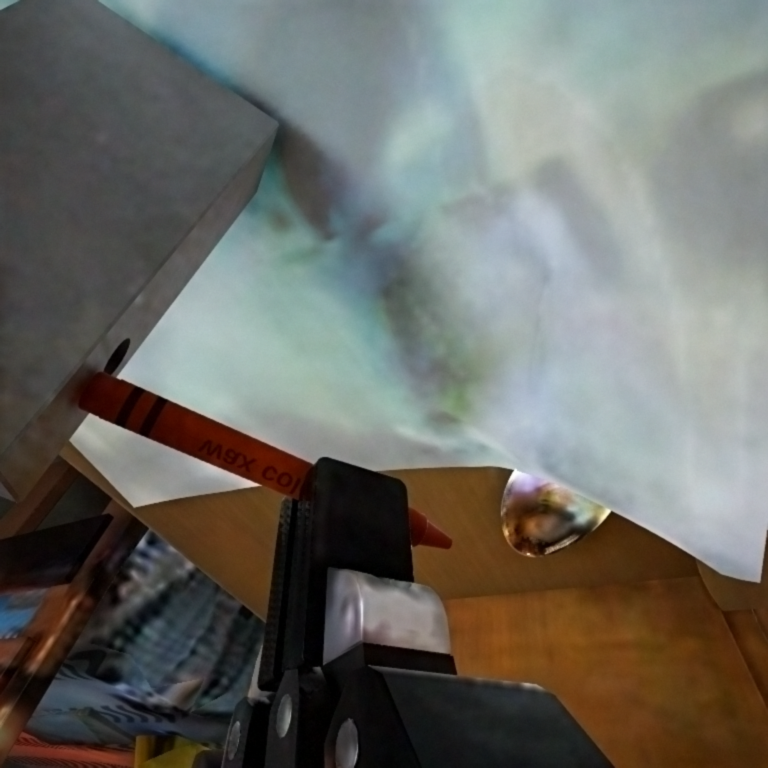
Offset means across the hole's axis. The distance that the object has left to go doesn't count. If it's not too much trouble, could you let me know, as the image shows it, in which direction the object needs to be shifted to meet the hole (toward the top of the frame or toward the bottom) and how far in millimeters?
Toward the top of the frame, 7.3 mm

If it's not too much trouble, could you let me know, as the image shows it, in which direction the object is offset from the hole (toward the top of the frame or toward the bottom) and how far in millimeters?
Toward the bottom of the frame, 7.3 mm

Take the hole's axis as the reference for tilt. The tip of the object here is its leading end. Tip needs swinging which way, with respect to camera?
Away from the camera.

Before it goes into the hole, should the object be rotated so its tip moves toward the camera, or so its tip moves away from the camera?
It should be rotated so its tip moves away from the camera.

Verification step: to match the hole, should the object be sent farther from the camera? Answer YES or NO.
YES

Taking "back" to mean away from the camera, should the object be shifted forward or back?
back

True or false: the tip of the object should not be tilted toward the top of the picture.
False
